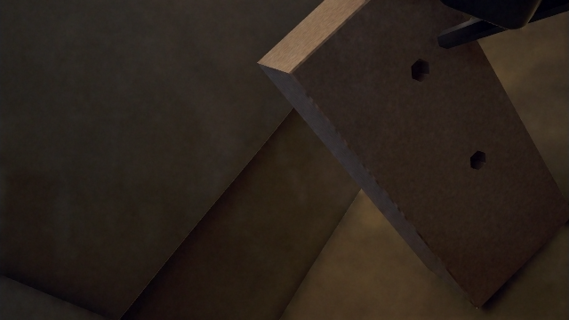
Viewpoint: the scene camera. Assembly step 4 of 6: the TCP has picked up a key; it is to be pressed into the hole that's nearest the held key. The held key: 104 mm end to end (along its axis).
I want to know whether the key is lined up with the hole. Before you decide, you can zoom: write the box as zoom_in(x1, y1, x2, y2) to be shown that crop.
zoom_in(370, 0, 510, 140)
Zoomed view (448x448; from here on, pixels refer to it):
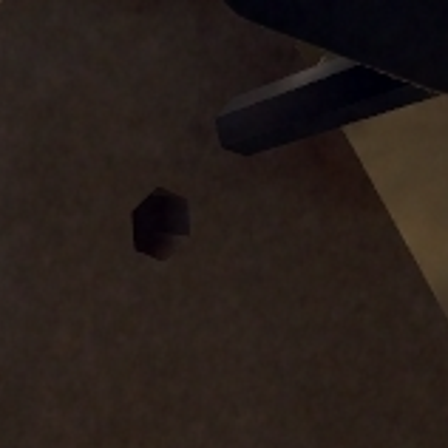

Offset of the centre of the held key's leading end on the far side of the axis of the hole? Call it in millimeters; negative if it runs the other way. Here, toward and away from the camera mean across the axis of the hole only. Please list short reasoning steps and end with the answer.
Leading end at (237, 128), hole at (161, 224)
Gap along the axis ≈ 4.4 mm
Pushed straight in, it lands at (207, 126)
Its miss has a component of 27.6 px away from the camera
Scale that way ≈ 8.93 px/mm
Offset = 27.6 / 8.93 = 3.1 mm
So: 3.1

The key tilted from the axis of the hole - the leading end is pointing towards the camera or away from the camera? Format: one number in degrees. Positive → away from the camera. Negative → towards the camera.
6

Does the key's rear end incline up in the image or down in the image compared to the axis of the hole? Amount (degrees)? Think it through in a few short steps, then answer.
Leading end at (237, 128)
10 mm back along its center line: (306, 103)
If it were straight, that would be at (312, 133)
The difference has a component of 28.4 px up in the image
At about 12.41 px/mm, that's 28.4 / 12.41 = 2.3 mm
Its rear end leans asin(2.3 / 10) = 13° that way, so its leading end points down in the image
So: 13° up
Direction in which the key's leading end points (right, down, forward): [-0.25, -0.05, 0.97]
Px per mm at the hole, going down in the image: 10.9
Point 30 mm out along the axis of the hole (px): (392, 264)
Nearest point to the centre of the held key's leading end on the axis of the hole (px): (189, 229)
